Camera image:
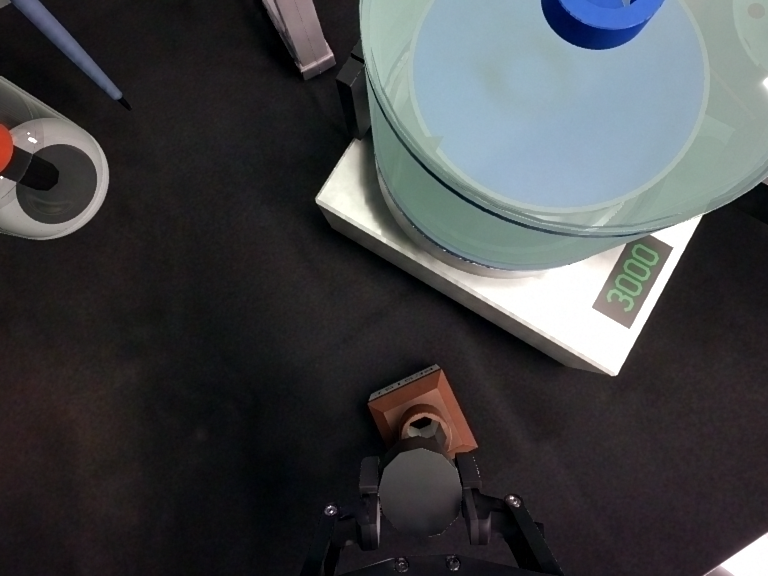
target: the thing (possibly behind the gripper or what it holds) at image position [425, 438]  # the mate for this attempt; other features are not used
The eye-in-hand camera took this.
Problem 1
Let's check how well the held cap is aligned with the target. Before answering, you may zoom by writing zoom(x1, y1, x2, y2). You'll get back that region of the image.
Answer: zoom(300, 360, 500, 560)
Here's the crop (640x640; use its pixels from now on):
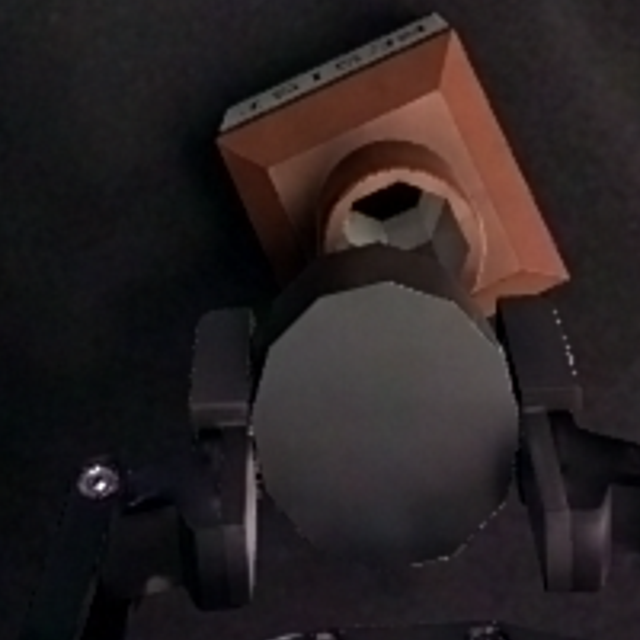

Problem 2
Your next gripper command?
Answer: Swing the held cap's tail end 3 degrees away from the viewer, pivoting on its leading end. Move the held cap 7 mm to the right and 14 mm toward the viewer. Then push it straight on.

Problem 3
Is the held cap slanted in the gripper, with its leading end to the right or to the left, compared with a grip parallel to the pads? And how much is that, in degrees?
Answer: 0 degrees

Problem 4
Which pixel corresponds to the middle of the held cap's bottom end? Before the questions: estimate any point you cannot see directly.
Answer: [376, 366]

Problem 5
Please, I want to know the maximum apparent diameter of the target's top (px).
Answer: 169

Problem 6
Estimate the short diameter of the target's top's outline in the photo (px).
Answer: 161

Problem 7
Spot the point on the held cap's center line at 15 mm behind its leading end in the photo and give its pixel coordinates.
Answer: [382, 404]

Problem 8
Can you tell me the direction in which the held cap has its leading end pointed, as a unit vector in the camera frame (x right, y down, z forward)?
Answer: [0.04, 0.16, 0.99]

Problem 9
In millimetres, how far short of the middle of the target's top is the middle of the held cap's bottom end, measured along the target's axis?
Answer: 6 mm

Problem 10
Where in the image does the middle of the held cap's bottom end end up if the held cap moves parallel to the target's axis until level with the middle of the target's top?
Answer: [374, 352]
